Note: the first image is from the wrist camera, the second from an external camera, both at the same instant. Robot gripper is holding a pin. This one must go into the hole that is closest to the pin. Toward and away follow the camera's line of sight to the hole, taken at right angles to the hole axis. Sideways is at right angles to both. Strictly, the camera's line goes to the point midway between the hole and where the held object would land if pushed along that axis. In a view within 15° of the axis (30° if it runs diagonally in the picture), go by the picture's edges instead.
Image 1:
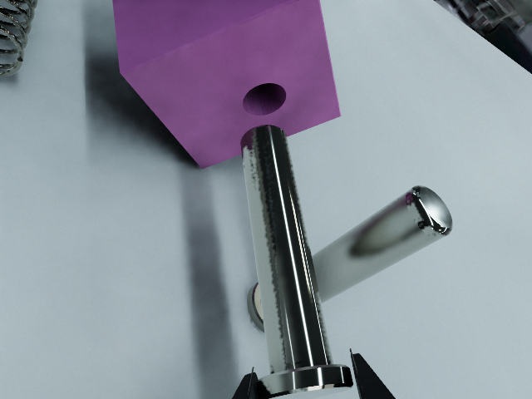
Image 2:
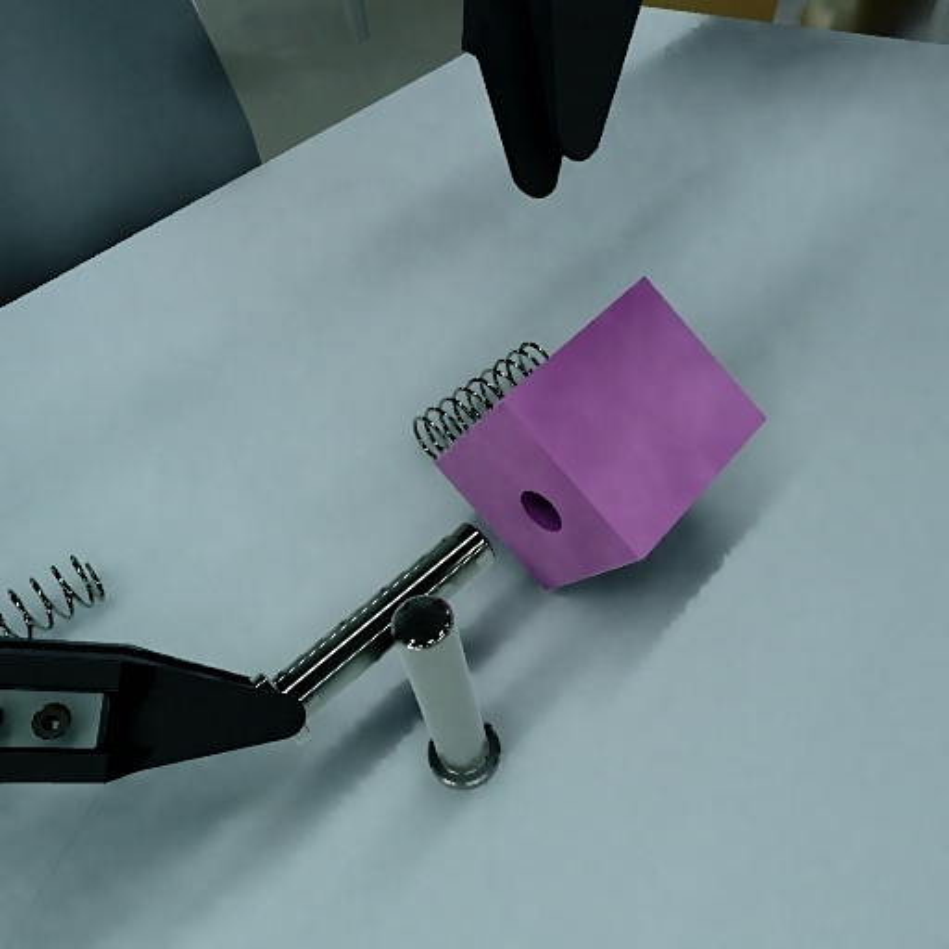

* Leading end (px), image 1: (263, 138)
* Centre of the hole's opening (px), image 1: (264, 100)
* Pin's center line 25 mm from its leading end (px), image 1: (278, 227)
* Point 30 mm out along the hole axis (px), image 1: (294, 190)
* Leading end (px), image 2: (479, 540)
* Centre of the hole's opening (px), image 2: (540, 511)
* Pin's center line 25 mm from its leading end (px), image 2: (397, 609)
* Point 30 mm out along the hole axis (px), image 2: (455, 595)
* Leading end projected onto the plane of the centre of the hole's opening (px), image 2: (522, 499)
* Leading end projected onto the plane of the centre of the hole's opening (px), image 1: (249, 92)
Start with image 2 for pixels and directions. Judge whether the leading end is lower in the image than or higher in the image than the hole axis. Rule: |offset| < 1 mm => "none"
Higher
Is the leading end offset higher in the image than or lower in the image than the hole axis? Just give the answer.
Higher
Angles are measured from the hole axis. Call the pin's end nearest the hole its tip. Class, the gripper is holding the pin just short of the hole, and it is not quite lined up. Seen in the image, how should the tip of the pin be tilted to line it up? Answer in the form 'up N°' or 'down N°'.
up 3.8°
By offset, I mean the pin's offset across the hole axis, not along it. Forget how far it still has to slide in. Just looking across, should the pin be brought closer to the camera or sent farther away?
closer
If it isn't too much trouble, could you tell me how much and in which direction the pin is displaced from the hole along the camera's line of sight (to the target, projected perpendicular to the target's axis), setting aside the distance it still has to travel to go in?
2.3 mm away from the camera
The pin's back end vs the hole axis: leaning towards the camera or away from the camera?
Away
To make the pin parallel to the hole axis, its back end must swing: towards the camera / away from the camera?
Towards
